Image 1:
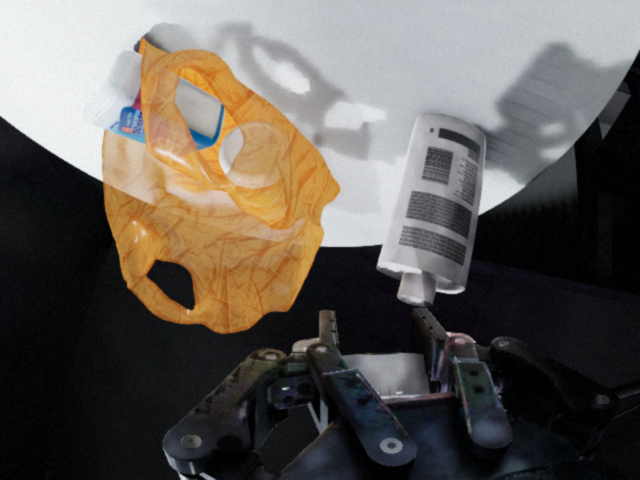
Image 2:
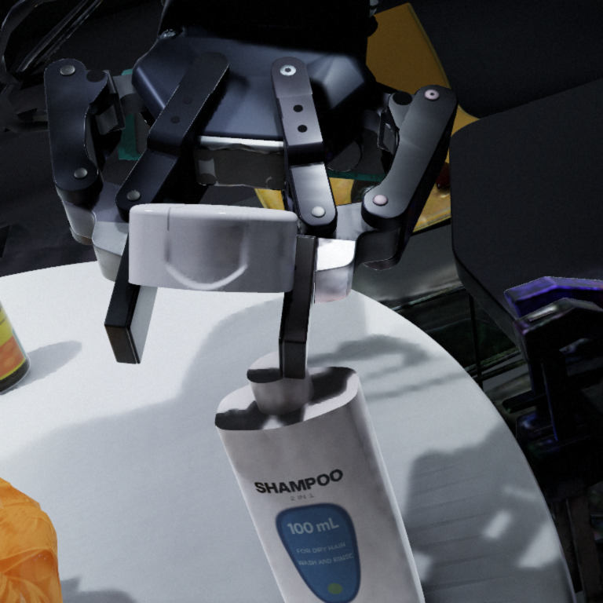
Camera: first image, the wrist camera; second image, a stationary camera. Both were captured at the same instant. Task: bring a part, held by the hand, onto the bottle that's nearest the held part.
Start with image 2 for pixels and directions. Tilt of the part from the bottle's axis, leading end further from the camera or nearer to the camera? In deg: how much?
Nearer, 13.4°

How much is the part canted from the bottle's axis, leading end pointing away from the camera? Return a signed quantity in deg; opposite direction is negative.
-13.4

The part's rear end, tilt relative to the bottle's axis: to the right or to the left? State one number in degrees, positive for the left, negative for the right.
-21.8

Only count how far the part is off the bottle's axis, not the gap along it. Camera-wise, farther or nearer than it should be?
Nearer
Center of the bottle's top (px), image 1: [414, 301]
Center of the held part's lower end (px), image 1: [377, 361]
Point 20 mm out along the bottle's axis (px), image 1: [403, 341]
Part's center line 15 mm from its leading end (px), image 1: [378, 391]
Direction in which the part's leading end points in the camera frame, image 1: [0.01, -0.80, 0.59]
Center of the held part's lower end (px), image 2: [212, 284]
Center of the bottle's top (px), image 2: [275, 365]
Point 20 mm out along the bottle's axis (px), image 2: [255, 308]
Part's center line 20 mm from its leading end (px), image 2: [214, 212]
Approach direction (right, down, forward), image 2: [0.28, 0.86, 0.42]
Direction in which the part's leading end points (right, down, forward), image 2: [-0.05, 0.99, 0.16]
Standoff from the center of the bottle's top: 32.6 mm
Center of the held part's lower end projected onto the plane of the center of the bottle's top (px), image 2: [247, 379]
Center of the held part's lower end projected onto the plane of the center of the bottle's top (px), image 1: [396, 298]

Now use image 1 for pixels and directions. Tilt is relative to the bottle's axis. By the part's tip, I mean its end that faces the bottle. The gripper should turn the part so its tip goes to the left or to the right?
So the tip goes to the right.

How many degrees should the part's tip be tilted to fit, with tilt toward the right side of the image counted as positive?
20.6°
